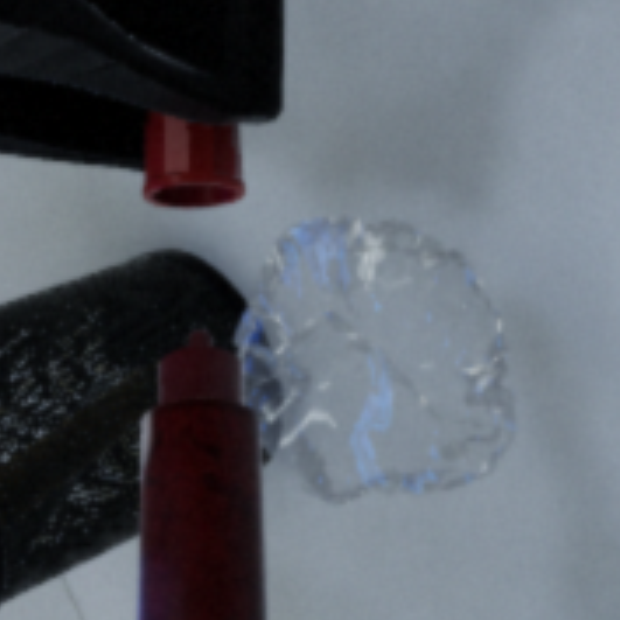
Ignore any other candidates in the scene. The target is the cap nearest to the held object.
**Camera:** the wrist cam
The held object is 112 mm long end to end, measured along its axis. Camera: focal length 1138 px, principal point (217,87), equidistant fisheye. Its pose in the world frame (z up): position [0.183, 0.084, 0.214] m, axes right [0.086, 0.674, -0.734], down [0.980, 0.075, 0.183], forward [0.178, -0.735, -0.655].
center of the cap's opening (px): (194,196)
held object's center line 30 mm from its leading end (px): (202,553)

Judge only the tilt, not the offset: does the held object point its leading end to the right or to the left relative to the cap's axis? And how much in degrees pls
right, 1 degree

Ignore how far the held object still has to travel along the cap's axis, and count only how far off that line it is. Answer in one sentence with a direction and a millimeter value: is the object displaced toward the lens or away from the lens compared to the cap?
It is displaced 10 mm toward the lens.

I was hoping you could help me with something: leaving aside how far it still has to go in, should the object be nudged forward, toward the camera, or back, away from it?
back
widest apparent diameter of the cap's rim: 84 px
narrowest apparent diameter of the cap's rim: 21 px

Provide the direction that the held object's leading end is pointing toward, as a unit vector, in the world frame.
[-0.60, -0.56, -0.57]
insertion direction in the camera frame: [-0.04, -0.94, 0.35]

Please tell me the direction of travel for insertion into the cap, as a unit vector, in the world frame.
[-0.86, -0.35, -0.37]
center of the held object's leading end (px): (200,330)

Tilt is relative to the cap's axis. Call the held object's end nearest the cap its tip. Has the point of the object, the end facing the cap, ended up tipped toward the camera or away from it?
Away from it

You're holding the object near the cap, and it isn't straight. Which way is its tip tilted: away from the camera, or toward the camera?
away
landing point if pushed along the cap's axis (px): (195,177)

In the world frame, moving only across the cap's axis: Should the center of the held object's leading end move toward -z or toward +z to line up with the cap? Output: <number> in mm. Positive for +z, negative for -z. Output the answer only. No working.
-5
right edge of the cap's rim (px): (236,194)

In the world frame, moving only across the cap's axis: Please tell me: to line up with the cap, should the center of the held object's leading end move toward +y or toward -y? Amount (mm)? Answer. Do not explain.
-y, 7 mm
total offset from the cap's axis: 10 mm
